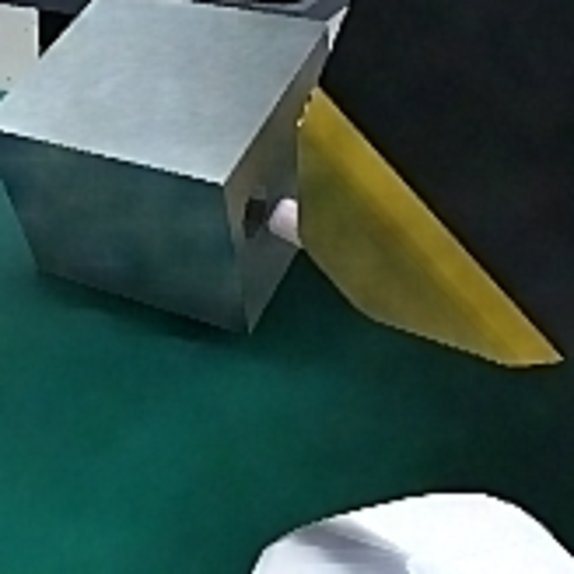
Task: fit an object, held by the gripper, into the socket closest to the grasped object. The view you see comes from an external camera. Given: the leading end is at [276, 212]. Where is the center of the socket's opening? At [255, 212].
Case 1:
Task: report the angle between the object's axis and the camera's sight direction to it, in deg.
77°
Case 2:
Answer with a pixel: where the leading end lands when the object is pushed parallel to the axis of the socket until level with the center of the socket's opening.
[246, 205]
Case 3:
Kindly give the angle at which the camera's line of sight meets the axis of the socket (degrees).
69°
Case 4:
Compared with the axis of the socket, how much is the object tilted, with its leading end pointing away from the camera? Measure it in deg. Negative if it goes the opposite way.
-6
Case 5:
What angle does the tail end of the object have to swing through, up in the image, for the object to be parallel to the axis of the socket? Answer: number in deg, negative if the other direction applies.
14
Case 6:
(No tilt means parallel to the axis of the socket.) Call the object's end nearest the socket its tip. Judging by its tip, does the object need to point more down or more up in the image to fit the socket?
down
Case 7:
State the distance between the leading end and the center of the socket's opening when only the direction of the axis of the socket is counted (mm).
4.9 mm
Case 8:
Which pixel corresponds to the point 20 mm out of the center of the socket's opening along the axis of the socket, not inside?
[383, 244]
